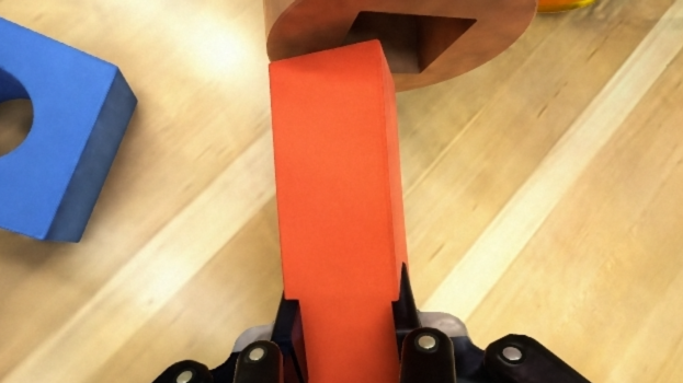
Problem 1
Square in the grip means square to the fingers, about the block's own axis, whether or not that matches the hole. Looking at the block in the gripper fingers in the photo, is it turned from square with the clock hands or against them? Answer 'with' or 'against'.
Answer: against
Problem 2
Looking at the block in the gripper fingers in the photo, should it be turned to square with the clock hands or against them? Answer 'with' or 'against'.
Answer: with
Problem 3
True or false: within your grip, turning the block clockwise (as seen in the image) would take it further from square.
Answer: False
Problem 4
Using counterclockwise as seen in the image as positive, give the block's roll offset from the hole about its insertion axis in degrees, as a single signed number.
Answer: 31
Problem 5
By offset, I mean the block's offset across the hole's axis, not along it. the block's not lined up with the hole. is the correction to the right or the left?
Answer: to the right
